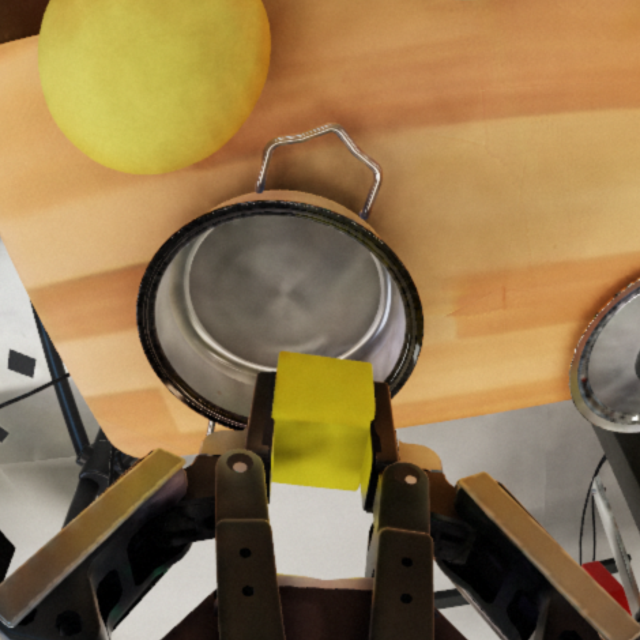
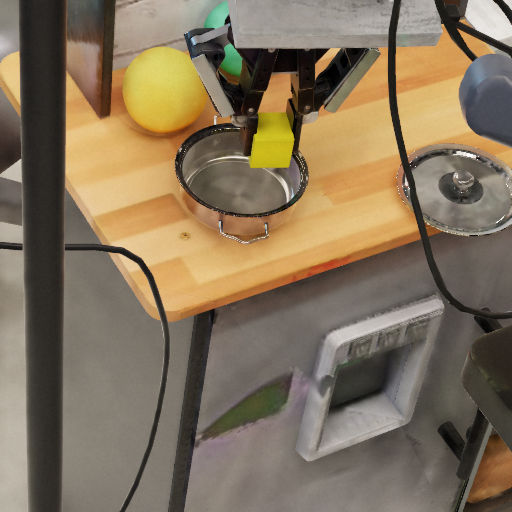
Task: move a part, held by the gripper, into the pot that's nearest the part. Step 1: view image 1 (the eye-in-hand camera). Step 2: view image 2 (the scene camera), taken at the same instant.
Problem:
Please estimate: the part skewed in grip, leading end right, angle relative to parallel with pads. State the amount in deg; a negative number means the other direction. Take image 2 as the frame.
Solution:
0

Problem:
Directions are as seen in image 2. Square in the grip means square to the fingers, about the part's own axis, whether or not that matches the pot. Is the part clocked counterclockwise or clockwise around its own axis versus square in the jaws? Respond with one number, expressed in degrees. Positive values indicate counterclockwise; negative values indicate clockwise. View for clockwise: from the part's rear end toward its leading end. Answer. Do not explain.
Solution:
-3

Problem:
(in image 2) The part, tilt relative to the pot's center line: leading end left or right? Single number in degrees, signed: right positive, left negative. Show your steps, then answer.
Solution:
Leading end at (266,154)
20 mm back along its center line: (270,134)
If it were straight, that would be at (270,134)
The difference has a component of 0.2 px right
At about 1.37 px/mm, that's 0.2 / 1.37 = 0.1 mm
Its rear end leans asin(0.1 / 20) = 0° that way
So: 0

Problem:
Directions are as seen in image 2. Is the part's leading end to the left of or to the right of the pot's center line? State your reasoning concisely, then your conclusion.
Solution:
Leading end at (266,154), pot at (242,168)
Gap along the axis ≈ 18.8 mm
Pushed straight in, it lands at (263,172)
Its miss has a component of 22.0 px right
Scale that way ≈ 1.34 px/mm
Offset = 22.0 / 1.34 = 16.4 mm
So: Right

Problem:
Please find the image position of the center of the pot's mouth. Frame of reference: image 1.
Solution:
(277,337)

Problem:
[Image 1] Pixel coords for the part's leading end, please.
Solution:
(319,389)

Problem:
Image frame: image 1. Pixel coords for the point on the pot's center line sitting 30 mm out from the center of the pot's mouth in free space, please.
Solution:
(269,396)

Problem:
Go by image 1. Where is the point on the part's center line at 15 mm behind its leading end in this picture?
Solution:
(318,422)

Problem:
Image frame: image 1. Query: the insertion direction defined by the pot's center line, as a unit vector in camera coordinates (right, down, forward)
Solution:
[-0.07, -0.58, 0.81]

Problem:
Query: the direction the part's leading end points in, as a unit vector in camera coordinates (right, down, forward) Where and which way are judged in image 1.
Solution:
[-0.07, -0.59, 0.80]

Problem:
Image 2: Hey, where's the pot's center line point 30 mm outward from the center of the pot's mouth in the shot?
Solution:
(246,139)

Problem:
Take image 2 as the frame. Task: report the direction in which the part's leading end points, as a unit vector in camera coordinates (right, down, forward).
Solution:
[-0.12, 0.67, 0.73]

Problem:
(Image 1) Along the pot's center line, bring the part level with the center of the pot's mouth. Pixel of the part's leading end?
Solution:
(320,353)

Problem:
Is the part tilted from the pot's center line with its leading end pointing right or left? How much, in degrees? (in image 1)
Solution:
0°

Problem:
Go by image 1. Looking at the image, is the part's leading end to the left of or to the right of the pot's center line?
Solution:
Right
